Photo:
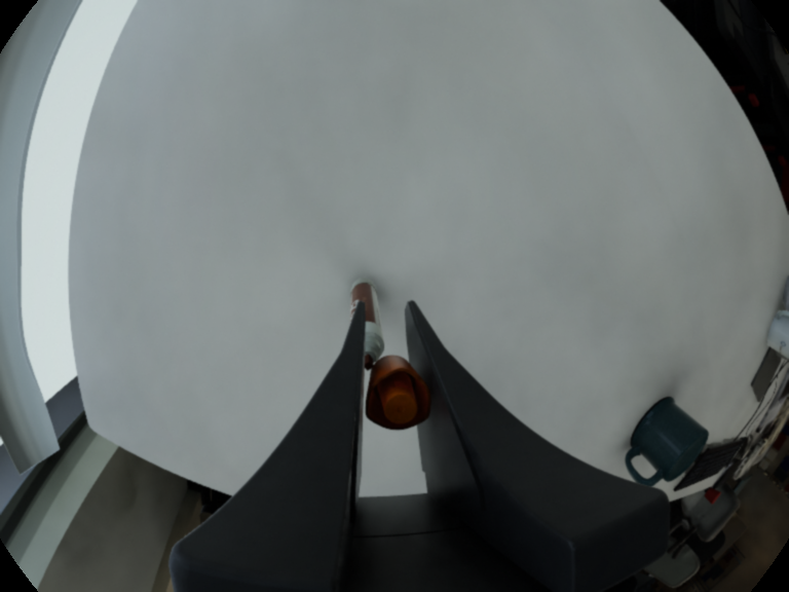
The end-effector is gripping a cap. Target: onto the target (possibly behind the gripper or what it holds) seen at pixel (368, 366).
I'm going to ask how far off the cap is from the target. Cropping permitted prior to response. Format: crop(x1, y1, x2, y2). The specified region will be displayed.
crop(300, 270, 470, 440)
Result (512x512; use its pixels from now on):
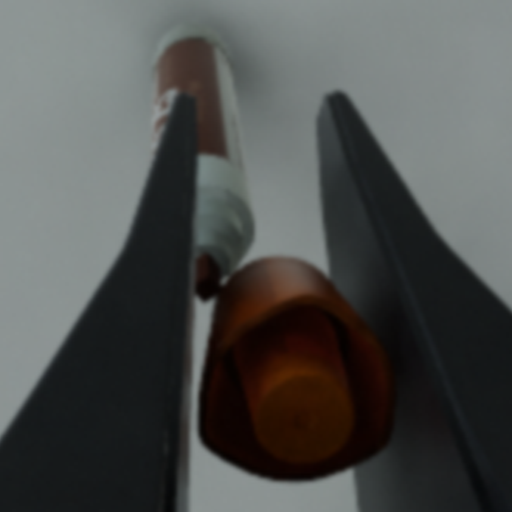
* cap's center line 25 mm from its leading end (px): [299, 403]
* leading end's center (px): [277, 317]
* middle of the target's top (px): [206, 290]
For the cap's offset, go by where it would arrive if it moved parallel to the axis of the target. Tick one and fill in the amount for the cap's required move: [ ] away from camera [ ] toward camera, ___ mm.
Away from camera, 9.6 mm
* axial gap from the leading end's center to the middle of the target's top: 24.1 mm
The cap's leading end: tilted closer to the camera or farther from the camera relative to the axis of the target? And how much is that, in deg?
farther, 13.6°
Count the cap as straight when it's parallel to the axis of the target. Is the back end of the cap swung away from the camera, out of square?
No
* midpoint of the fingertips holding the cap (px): [252, 105]
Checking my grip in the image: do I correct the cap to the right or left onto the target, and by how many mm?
Left, 8.6 mm
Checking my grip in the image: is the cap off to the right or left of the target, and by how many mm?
Right, 8.6 mm
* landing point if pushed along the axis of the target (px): [259, 224]
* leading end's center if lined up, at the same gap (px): [214, 390]
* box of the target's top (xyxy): [188, 275, 224, 305]
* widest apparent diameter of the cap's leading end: 130 px
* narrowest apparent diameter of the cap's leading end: 121 px
